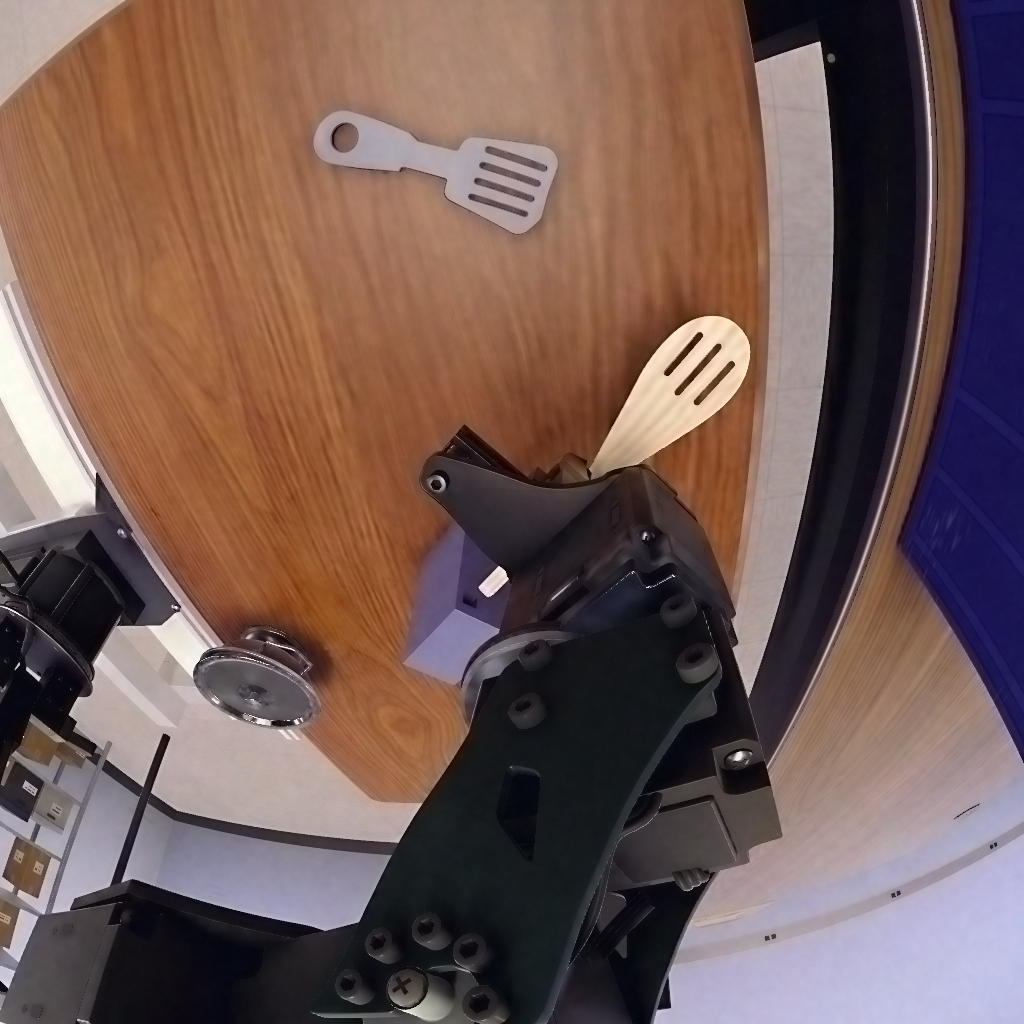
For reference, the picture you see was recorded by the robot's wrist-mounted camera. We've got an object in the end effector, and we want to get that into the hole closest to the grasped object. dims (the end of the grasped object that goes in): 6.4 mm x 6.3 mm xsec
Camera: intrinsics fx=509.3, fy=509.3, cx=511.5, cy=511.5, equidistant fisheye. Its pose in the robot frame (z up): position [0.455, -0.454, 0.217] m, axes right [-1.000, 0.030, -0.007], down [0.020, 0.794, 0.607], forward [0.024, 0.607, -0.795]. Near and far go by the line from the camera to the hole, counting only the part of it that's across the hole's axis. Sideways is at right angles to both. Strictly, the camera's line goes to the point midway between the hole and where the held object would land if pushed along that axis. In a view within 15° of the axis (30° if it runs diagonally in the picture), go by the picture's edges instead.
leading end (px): (485, 591)
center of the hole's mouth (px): (470, 599)
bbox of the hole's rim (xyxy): [462, 590, 477, 609]
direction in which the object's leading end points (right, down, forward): [-0.61, 0.68, 0.41]
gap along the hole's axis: 10 mm
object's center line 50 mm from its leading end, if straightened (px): (559, 515)
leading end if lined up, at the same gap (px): (482, 587)
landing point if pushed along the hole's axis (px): (473, 603)
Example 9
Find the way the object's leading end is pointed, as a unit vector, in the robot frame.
[0.63, 0.77, 0.09]
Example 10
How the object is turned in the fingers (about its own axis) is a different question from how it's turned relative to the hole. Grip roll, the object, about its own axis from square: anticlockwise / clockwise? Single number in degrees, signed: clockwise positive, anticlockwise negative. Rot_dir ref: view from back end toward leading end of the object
21
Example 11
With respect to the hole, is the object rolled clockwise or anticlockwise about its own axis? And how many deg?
clockwise, 34°
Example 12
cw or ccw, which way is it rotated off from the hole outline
cw
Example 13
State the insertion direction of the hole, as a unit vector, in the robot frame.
[0.60, 0.80, 0.00]
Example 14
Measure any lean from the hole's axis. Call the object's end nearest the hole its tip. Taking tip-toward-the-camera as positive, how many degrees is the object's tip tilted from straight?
5 degrees
